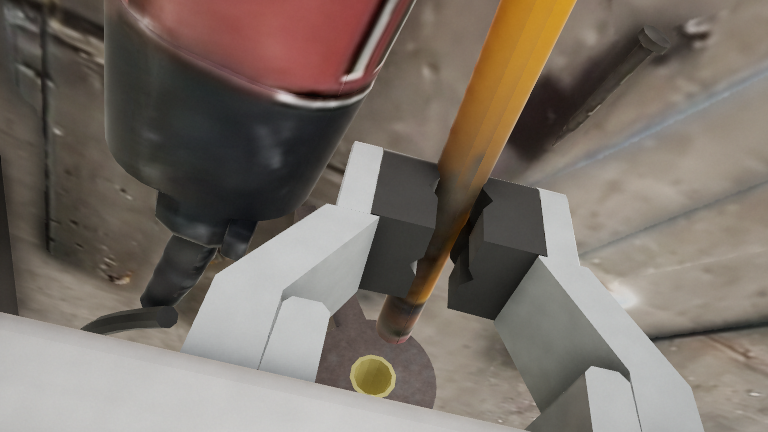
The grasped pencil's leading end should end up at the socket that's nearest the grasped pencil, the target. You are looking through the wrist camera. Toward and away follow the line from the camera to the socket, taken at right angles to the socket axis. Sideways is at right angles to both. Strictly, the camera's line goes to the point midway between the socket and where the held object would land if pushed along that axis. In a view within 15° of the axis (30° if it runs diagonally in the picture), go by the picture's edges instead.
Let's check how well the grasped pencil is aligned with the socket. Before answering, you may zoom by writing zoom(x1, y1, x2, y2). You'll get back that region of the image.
zoom(270, 182, 520, 432)
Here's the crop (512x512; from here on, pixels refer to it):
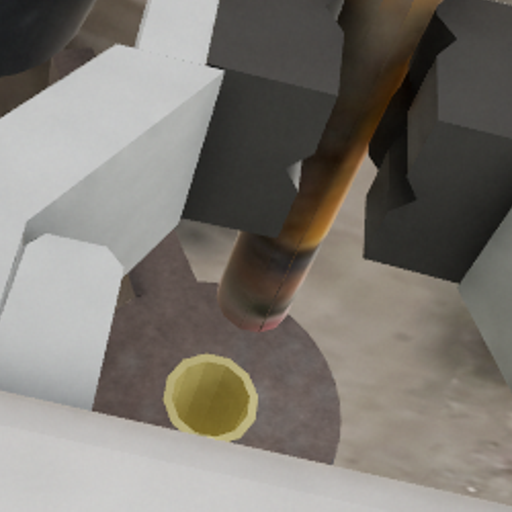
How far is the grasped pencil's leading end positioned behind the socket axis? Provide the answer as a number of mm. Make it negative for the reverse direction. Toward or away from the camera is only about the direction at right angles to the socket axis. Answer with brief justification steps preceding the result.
Leading end at (248, 307), socket at (211, 398)
Gap along the axis ≈ 32.1 mm
Pushed straight in, it lands at (199, 425)
Its miss has a component of 29.9 px toward the viewer
Scale that way ≈ 6.85 px/mm
Offset = 29.9 / 6.85 = 4.4 mm
Answer: -4.4
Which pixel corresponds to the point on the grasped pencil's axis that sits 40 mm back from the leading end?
(349, 78)
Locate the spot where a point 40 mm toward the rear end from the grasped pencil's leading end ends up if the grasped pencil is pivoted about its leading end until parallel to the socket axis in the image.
(345, 76)
